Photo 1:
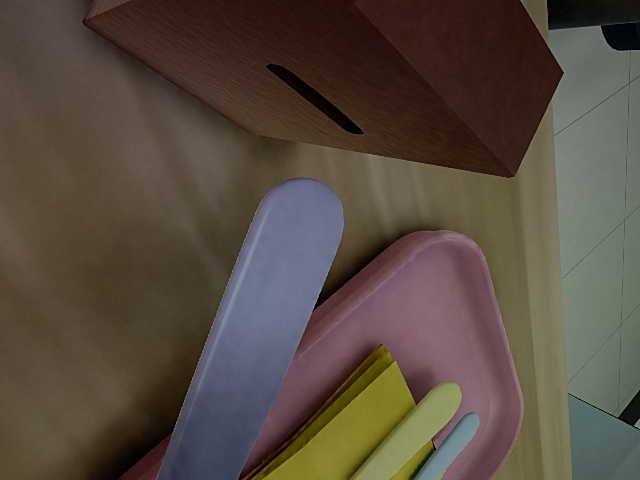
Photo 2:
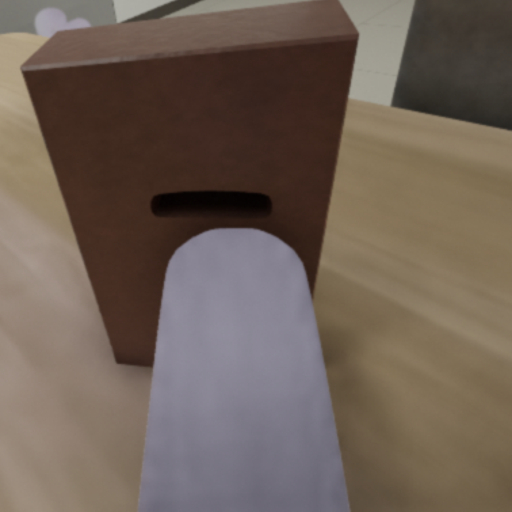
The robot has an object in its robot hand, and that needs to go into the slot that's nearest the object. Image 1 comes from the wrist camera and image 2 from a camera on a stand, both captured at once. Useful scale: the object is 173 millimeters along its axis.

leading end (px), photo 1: [323, 183]
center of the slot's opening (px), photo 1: [319, 102]
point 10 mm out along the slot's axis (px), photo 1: [295, 150]
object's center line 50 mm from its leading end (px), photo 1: [209, 445]
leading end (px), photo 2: [236, 231]
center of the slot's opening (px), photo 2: [209, 204]
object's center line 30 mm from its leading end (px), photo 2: [232, 404]
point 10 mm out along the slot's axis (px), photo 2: [205, 239]
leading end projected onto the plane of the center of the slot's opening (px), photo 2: [237, 183]
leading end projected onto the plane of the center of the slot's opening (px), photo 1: [355, 119]
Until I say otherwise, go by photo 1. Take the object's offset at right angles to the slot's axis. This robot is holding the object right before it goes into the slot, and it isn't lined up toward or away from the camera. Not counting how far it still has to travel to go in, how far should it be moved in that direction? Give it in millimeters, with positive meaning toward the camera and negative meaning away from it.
-0.9 mm
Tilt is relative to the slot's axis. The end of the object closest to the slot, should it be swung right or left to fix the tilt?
It should be swung right.
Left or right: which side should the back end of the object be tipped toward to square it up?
Left
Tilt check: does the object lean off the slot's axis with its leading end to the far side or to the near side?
far side
